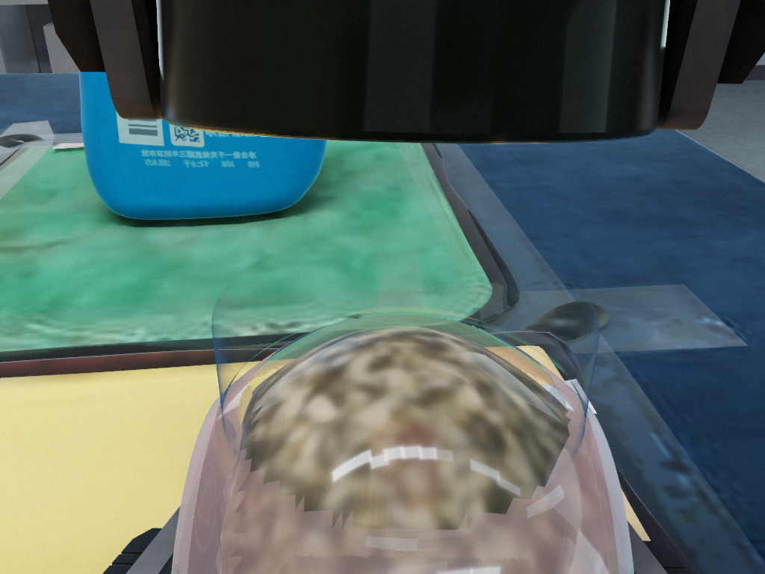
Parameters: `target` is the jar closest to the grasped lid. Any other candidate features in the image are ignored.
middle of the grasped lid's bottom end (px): [406, 123]
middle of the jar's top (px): [403, 361]
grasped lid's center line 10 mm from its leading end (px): [409, 47]
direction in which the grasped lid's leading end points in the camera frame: [-0.02, 0.96, 0.27]
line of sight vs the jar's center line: 56°
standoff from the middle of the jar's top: 39.6 mm
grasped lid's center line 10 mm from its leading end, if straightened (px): [408, 48]
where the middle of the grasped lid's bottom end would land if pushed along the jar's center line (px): [402, 362]
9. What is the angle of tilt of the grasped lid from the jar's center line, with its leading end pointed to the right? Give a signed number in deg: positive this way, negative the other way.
-1
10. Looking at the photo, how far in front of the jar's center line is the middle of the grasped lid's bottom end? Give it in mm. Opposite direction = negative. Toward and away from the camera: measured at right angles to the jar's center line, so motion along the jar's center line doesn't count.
0.4
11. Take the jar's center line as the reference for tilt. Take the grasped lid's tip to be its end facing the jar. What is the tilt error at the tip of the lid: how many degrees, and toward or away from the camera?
12° toward the camera
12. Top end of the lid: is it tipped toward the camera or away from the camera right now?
away
